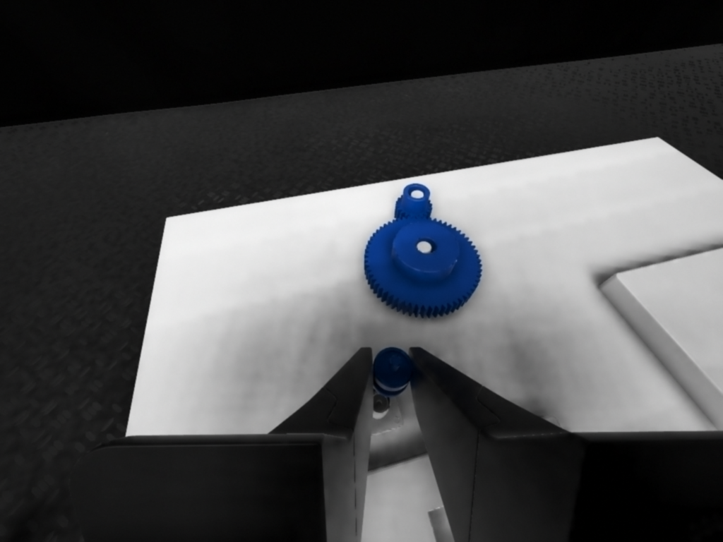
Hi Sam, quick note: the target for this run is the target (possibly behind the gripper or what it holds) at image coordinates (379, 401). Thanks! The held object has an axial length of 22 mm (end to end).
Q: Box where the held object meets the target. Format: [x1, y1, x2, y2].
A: [320, 340, 440, 460]
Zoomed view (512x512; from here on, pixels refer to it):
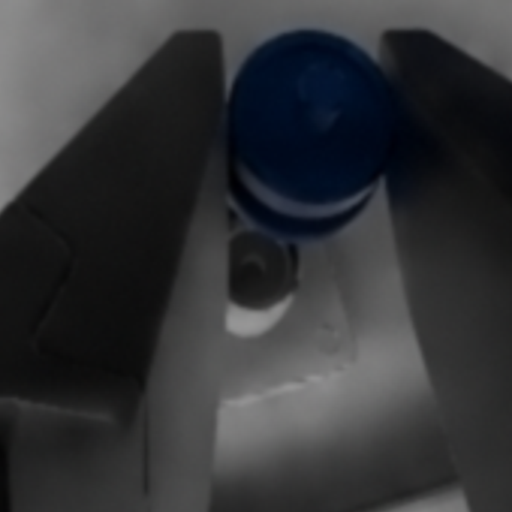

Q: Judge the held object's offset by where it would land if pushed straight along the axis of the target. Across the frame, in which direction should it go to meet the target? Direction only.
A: left

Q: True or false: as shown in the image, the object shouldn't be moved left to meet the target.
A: False

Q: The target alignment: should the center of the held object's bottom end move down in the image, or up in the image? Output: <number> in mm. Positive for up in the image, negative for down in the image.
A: -8.3

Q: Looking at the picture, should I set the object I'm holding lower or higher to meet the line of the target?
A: lower

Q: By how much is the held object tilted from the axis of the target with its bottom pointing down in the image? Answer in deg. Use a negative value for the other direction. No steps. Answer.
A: -1

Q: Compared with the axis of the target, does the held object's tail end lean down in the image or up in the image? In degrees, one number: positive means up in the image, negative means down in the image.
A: -1
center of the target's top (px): [254, 261]
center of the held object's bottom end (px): [296, 156]
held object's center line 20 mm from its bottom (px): [320, 95]
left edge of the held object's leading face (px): [214, 156]
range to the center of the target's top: 11.6 cm
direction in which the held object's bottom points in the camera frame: [-0.01, 0.54, 0.84]
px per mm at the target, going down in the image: 12.5

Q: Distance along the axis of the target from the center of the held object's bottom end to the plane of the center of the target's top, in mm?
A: Hard to tell when looking along the axis: probably 0 to 12 mm. A side view would settle it.
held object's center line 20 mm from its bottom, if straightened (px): [318, 89]
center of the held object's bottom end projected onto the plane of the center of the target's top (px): [294, 162]
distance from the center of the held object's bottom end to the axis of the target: 9.1 mm
